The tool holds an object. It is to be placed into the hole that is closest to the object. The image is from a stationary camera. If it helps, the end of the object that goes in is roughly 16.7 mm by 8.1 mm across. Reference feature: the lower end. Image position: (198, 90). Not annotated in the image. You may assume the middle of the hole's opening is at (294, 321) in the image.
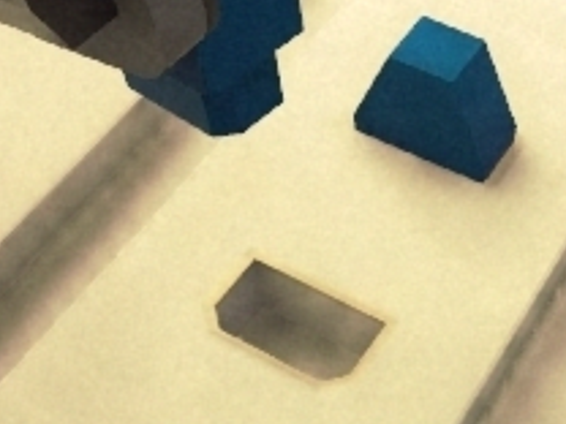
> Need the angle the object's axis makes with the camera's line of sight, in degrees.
51°
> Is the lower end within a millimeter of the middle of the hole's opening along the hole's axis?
no
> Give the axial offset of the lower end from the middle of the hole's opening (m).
0.0403 m
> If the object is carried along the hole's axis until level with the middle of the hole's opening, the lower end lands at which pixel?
(239, 311)
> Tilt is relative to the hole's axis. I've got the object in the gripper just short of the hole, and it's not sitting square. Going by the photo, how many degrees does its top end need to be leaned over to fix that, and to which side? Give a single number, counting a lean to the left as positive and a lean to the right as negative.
-4°
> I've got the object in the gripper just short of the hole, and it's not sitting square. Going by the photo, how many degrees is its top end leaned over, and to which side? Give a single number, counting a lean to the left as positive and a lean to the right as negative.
4°
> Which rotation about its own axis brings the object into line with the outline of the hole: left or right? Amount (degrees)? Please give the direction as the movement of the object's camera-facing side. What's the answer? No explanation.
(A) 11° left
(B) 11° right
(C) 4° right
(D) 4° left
B
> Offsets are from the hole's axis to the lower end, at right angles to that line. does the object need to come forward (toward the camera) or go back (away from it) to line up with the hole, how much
forward, 2.8 mm
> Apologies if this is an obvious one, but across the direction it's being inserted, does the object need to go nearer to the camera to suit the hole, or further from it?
nearer
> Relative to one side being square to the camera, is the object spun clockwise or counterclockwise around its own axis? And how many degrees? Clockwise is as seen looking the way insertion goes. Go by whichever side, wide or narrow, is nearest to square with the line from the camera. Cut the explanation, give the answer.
counterclockwise, 33°
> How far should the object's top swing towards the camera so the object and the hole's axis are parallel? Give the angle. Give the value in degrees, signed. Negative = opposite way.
6
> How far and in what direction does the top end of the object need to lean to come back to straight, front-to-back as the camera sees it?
6° toward the camera
